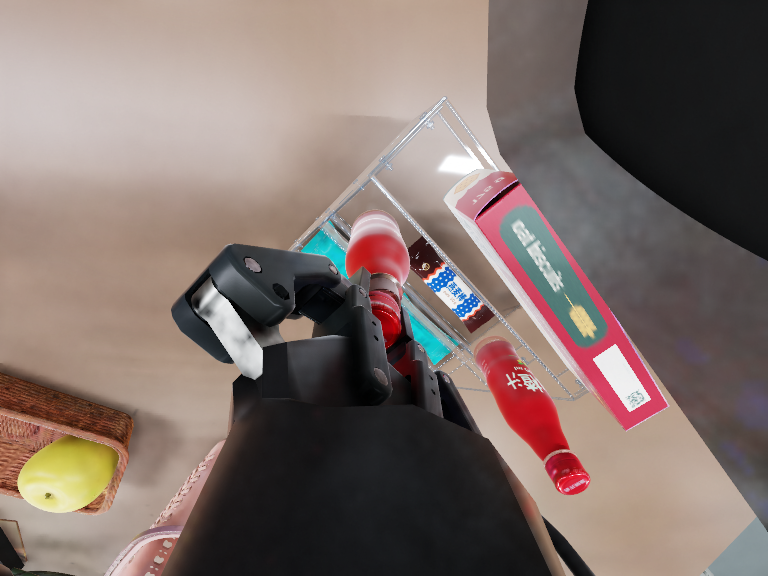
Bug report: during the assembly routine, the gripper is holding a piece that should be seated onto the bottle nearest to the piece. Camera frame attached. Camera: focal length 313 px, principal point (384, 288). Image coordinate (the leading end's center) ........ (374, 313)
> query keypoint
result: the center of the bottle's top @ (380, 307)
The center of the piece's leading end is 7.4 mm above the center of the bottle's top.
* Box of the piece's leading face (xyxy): [349, 290, 399, 335]
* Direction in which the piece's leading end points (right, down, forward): [-0.01, -0.39, 0.92]
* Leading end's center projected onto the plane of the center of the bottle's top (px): (374, 307)

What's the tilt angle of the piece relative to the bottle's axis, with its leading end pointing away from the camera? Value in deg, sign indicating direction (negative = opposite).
1
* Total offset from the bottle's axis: 3.8 mm
